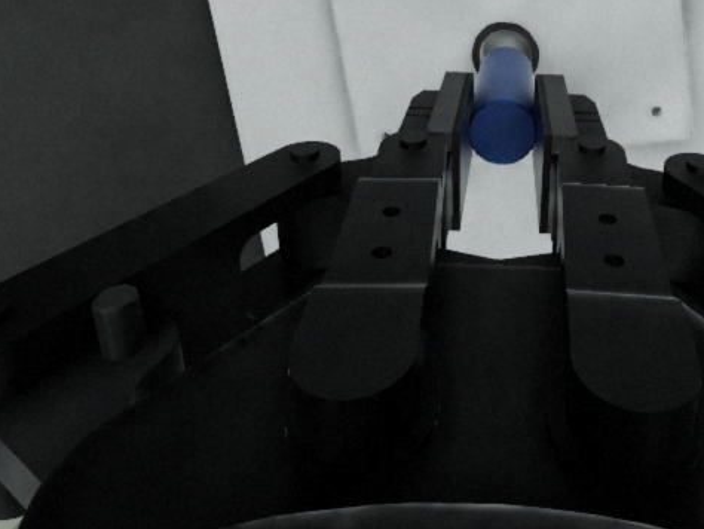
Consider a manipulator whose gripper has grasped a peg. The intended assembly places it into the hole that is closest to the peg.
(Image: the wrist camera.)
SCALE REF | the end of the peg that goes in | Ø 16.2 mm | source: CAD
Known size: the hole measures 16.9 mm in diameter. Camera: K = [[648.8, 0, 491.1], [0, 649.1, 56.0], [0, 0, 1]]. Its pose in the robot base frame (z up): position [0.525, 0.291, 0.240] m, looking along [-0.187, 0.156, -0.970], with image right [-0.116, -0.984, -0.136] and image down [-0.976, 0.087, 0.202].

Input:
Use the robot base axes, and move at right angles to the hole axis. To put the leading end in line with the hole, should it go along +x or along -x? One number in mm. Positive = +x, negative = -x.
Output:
2.6

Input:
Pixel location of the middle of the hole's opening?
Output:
(505, 55)

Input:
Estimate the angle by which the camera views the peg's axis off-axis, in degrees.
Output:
16

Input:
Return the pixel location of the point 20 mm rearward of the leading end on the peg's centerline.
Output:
(504, 92)

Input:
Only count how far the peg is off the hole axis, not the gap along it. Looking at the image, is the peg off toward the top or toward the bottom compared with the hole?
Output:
It's off toward the bottom of the image.

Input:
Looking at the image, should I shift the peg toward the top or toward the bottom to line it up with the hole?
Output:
Shift it toward the top of the image.

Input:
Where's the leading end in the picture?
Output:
(505, 72)

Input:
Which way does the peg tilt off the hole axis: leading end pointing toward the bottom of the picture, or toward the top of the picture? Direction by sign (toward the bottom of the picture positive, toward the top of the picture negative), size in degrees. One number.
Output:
-3

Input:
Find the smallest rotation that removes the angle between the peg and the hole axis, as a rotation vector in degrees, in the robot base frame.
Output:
[-5, 3, 0]

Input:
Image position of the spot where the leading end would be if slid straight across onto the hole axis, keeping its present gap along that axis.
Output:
(500, 64)

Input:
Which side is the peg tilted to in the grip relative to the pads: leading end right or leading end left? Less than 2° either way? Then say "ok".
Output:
ok

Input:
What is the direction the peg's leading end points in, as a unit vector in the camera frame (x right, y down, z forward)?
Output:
[0.04, -0.25, 0.97]

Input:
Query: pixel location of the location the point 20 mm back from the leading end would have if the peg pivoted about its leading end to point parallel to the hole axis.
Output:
(497, 88)

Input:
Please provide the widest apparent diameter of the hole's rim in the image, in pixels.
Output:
53

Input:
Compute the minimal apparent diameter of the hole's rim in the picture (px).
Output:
51

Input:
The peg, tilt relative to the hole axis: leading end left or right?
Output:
Left

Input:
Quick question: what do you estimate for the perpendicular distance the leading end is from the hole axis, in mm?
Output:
2.9
